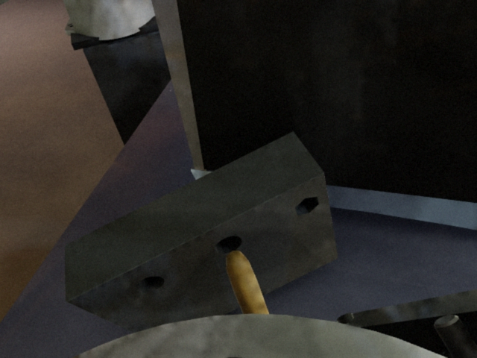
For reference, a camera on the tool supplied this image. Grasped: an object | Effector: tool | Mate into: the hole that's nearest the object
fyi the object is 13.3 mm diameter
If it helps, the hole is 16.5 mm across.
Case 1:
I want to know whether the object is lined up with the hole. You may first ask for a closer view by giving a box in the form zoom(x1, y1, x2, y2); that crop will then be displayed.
zoom(170, 200, 310, 340)
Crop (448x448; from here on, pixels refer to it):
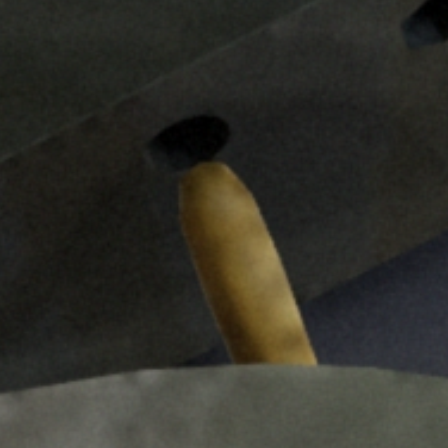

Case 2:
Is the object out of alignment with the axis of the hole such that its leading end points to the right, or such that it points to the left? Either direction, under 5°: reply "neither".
neither

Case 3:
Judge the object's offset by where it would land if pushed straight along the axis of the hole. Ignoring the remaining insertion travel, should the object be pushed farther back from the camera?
Yes.

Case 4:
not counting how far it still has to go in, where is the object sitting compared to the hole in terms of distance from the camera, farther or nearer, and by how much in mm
nearer, 3 mm

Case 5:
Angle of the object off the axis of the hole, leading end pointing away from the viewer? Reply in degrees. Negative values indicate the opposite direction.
1

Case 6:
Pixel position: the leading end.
[200, 168]

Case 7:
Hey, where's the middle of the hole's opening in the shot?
[187, 144]

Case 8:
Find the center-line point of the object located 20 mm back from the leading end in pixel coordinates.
[239, 270]

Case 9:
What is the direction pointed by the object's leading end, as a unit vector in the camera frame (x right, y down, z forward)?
[-0.33, -0.68, 0.66]

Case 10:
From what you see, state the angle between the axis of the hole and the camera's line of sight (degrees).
59

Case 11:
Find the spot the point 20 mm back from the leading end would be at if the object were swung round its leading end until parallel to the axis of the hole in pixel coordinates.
[240, 270]

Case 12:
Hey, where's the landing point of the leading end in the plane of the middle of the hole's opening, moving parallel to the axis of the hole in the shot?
[187, 136]

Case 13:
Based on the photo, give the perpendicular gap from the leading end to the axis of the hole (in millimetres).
3

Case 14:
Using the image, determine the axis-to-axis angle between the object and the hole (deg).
1
